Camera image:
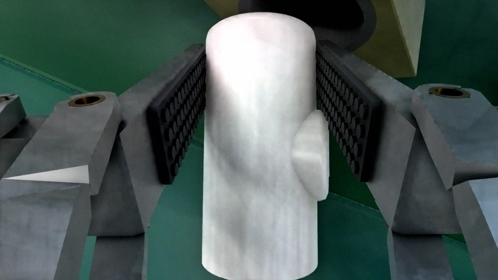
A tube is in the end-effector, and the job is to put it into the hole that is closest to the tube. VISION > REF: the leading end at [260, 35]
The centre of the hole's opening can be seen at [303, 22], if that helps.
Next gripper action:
Swing the tube's back end 13° to the left and 9° toward the viewer, pivoting on its leading end. Shift the tube 16.1 mm to the right and 3.7 mm toward the viewer. Then guide it straight in.
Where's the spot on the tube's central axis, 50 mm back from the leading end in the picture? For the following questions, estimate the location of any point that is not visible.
[259, 155]
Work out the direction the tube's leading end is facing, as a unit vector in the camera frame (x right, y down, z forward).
[0.01, -1.00, 0.07]
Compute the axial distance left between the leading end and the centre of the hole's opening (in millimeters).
8.2 mm
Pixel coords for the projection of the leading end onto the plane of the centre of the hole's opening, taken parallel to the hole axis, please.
[264, 18]
